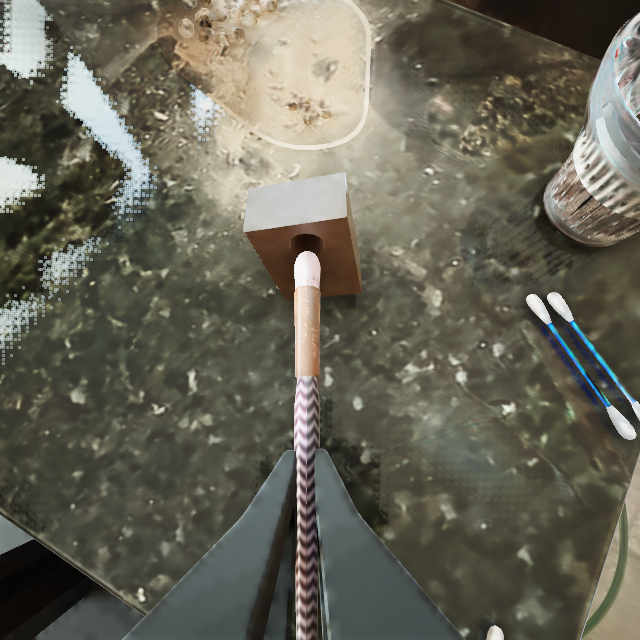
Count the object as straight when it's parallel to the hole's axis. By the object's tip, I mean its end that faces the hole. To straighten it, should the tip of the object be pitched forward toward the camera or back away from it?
The tip should be pitched back away from the camera.
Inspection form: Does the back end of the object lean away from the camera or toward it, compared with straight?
The back end leans 7° away from the camera.
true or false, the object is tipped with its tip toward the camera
true
